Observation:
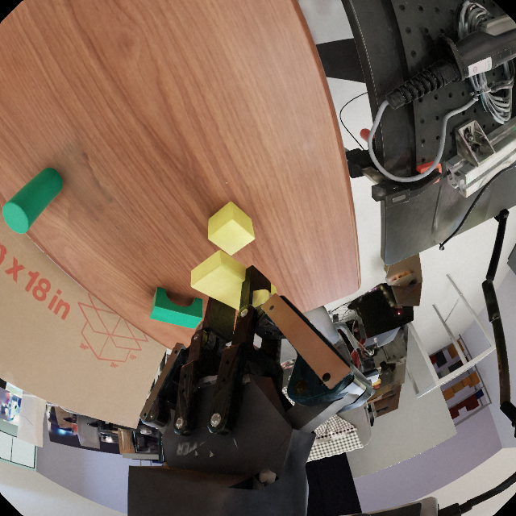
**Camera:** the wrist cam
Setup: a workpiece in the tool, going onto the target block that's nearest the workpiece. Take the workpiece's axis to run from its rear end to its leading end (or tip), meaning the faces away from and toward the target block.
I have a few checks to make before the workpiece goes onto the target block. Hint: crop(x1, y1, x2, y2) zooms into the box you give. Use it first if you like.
crop(160, 180, 300, 320)
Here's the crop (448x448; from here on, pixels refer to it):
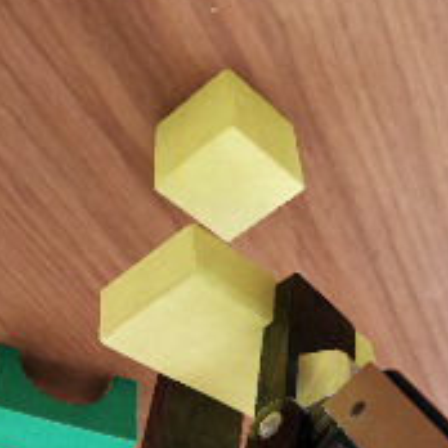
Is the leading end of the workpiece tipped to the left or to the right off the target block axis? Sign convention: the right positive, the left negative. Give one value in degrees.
0
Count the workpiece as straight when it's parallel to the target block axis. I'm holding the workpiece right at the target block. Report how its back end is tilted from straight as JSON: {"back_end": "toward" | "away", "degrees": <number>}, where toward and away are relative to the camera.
{"back_end": "away", "degrees": 4}
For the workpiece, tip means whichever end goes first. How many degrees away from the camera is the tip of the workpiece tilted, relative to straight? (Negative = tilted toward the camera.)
-4°
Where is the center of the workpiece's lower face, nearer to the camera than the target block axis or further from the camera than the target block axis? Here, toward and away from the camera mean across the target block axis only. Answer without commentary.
Further
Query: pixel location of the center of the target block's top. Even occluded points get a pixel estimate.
[230, 189]
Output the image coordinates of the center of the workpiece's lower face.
[243, 316]
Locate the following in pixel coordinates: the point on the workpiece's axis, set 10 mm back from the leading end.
[247, 352]
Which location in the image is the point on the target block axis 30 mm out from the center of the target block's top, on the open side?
[237, 269]
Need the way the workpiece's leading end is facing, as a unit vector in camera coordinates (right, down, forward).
[-0.14, -0.74, 0.66]
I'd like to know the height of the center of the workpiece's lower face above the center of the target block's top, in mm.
42.5
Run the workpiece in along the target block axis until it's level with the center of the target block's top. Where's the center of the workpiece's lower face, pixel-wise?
[231, 196]
